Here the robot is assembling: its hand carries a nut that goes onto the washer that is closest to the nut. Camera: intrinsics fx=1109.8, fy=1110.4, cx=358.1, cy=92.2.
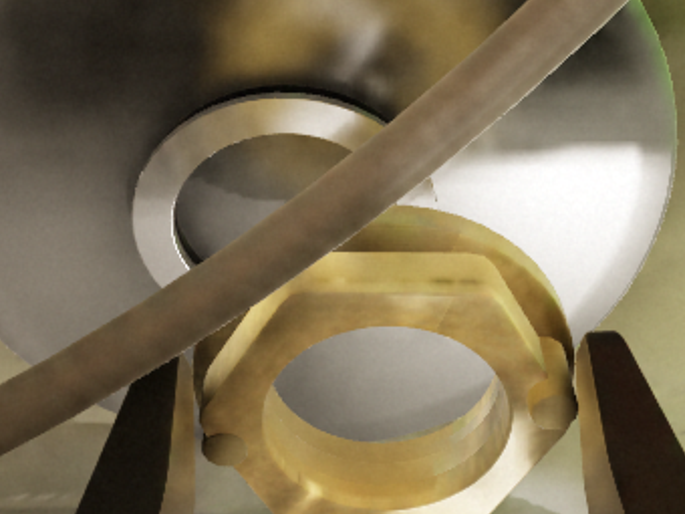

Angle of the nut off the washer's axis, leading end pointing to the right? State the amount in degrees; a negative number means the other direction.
1
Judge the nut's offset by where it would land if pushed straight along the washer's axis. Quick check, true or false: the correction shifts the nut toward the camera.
False
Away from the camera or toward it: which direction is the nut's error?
Toward the camera.
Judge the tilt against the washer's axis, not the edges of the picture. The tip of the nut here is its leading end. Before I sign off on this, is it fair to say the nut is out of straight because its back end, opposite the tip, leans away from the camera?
No
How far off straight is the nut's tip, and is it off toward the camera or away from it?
3°, away from the camera
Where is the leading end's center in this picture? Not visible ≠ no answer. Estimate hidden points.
(382, 357)
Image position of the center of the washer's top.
(286, 227)
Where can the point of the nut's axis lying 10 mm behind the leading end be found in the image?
(385, 417)
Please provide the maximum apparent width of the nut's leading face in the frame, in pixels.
374 px
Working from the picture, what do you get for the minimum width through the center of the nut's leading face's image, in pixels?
285 px
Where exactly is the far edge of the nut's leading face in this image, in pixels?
(380, 489)
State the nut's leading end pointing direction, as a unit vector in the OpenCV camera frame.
[-0.02, -0.48, 0.88]
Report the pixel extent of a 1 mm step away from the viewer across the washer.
5.3
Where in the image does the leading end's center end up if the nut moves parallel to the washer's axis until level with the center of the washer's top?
(372, 209)
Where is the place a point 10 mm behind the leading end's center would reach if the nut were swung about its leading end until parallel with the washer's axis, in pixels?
(387, 421)
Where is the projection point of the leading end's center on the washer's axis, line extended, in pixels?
(281, 378)
